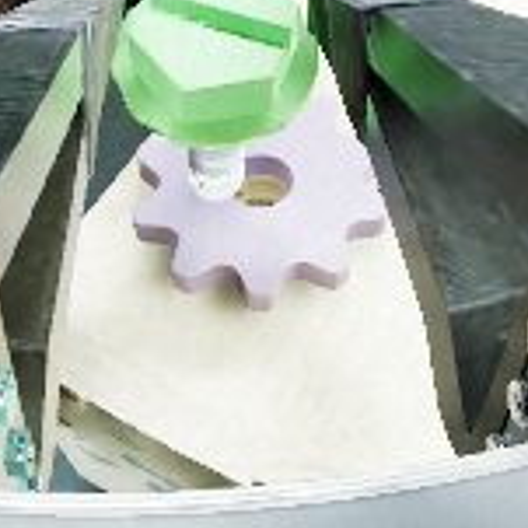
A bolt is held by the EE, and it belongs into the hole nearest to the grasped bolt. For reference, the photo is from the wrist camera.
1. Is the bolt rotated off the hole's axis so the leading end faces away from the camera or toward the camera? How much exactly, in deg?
away, 8°
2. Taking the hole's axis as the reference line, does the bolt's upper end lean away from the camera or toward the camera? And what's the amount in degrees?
toward, 8°
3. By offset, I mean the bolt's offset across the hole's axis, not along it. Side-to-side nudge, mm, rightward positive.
9 mm
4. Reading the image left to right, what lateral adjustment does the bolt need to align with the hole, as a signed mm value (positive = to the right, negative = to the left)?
+9 mm
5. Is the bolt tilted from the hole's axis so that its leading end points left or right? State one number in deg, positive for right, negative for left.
-1
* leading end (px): (216, 178)
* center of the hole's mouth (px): (260, 180)
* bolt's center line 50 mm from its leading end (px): (215, 54)
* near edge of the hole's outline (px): (261, 207)
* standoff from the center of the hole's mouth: 1 mm
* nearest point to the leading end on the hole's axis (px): (260, 176)
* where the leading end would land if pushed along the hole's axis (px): (216, 181)
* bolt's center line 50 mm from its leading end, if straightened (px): (209, 20)
